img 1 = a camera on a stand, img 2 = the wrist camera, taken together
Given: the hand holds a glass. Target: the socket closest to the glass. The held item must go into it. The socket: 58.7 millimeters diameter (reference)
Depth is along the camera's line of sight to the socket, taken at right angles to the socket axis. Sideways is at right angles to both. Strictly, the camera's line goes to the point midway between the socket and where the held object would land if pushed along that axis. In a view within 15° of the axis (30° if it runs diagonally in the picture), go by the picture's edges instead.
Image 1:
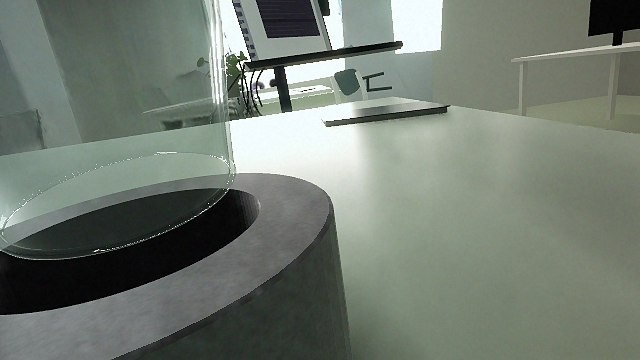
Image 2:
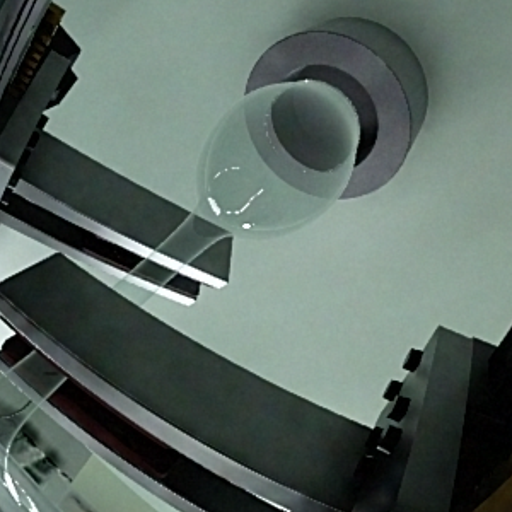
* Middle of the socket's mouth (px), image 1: (132, 230)
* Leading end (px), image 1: (129, 192)
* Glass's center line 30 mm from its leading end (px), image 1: (79, 56)
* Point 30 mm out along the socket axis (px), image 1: (90, 96)
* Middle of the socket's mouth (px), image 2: (322, 120)
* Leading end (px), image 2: (311, 128)
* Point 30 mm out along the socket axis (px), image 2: (299, 142)
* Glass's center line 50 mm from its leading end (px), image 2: (279, 157)
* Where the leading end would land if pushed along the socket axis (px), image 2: (317, 123)
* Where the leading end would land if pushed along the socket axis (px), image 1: (139, 224)
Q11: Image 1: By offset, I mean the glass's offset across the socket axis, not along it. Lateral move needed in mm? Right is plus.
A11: -1.7 mm
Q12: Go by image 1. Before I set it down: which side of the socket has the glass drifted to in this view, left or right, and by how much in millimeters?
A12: Right, 1.7 millimeters
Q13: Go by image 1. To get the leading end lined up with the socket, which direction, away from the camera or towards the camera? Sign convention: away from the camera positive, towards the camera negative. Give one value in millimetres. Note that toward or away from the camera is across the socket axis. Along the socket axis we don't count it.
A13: -2.9
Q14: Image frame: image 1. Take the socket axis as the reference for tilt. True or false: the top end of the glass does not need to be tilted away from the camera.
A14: False
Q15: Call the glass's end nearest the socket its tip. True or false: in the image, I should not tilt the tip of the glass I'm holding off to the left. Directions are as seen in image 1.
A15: False
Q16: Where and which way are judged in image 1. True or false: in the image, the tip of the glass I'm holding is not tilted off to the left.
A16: True
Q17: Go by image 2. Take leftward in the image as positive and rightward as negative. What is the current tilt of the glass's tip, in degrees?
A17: 7°
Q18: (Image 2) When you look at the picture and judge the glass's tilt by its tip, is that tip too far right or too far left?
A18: The tip is too far left.
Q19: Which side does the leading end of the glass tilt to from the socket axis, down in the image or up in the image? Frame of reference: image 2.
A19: Down
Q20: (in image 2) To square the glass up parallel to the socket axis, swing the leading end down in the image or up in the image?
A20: Up
